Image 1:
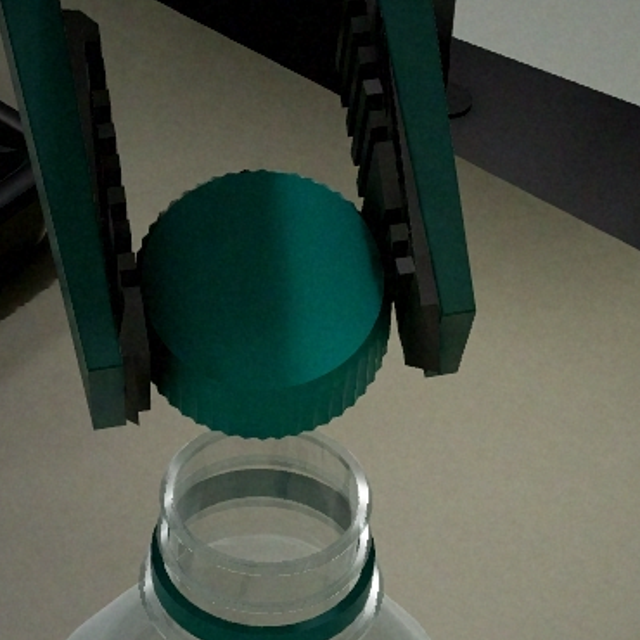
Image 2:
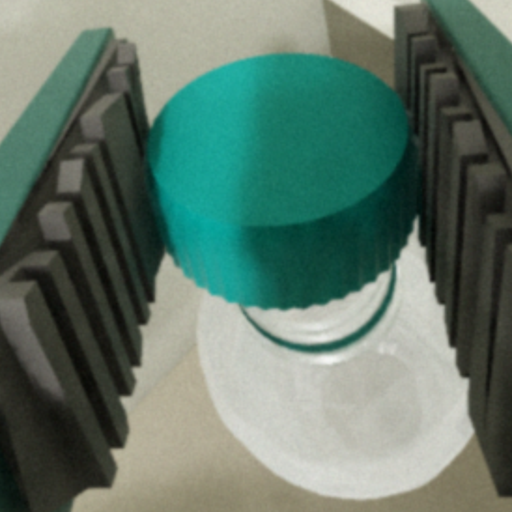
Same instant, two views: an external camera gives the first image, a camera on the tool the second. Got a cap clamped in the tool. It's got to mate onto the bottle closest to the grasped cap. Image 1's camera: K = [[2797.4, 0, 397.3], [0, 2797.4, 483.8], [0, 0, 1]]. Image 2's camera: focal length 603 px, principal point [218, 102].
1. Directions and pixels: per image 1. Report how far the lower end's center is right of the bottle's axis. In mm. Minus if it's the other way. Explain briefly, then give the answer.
Lower end at [261, 322], bottle at [266, 491]
Gap along the axis ≈ 27.9 mm
Pushed straight on, it lands at [253, 477]
Its miss has a component of 13.7 px left
Scale that way ≈ 7.65 px/mm
Offset = 13.7 / 7.65 = 1.8 mm
Answer: -1.8

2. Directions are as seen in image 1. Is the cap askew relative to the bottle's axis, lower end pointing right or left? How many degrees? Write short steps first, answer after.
Lower end at [261, 322]
10 mm back along its center line: [262, 285]
If it were straight, that would be at [264, 261]
The difference has a component of 0.8 px left
At about 8.27 px/mm, that's 0.8 / 8.27 = 0.1 mm
Its upper end leans asin(0.1 / 10) = 1° that way, so its lower end points right
Answer: Right, 1 deg

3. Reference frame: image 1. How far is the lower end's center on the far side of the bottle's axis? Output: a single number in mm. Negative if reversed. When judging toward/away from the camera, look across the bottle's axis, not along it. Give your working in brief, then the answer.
Image 1: lower end at [261, 322], bottle at [266, 491]
Image 2: lower end at [283, 197], bottle at [301, 245]
Let g be the gap along the axis, d the offset away from image 1's camera, and s the offset to the right in image 1
s ≈ -1.8 mm
In image 1 it looks 20.9 mm out along the axis: 0.69 g + 0.73 d = 20.9
In image 2 it looks 6.2 mm out along the axis: 0.32 g - 0.82 d + 0.48 s = 6.2
Solving: g = 27.9 mm, d = 2.3 mm
Answer: 2.3

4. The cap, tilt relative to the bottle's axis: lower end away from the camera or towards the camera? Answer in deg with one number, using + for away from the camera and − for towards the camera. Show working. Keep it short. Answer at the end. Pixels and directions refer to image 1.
Lower end at [261, 322]
10 mm back along its center line: [262, 285]
If it were straight, that would be at [264, 261]
The difference has a component of 20.0 px towards the camera
At about 5.55 px/mm, that's 20.0 / 5.55 = 3.6 mm
Its upper end leans asin(3.6 / 10) = 21° that way, so its lower end points away from the camera
Answer: 21
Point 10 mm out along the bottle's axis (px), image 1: [269, 437]
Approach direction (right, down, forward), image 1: [-0.07, 0.69, 0.72]
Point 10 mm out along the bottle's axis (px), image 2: [292, 225]
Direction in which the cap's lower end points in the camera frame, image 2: [0.16, 0.78, 0.61]
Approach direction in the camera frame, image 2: [0.25, 0.50, 0.83]
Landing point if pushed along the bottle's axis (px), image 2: [311, 260]
